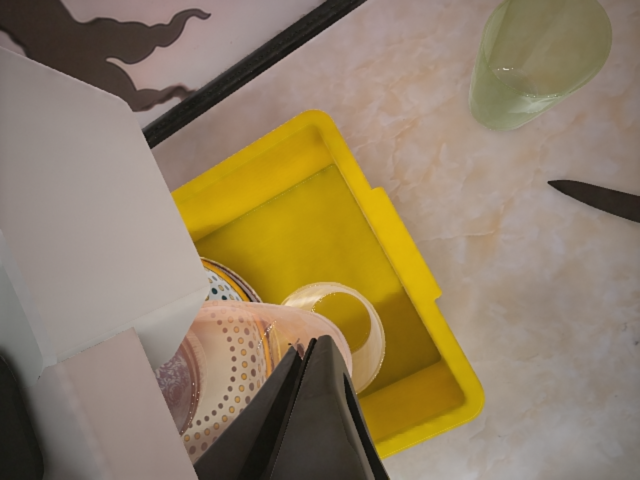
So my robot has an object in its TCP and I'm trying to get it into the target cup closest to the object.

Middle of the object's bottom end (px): (302, 361)
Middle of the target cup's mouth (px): (325, 341)
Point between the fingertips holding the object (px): (312, 356)
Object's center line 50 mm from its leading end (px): (265, 385)
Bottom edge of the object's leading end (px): (302, 415)
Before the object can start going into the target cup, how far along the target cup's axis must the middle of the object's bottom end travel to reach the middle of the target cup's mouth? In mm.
Hard to tell from nearly end-on: about 17 to 44 mm. A side view would help.
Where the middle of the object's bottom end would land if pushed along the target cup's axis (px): (315, 347)
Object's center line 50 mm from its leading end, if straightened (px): (278, 389)
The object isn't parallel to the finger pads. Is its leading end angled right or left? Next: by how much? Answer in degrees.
Right, 6°
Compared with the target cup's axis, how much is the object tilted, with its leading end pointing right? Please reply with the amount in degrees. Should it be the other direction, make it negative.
7
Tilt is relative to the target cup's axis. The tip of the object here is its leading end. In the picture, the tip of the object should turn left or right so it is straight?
left
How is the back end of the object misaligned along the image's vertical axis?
Tilted up
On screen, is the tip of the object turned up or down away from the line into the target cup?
down
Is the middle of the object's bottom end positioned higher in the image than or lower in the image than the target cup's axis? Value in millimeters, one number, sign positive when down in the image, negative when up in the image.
4.9
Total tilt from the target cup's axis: 8°
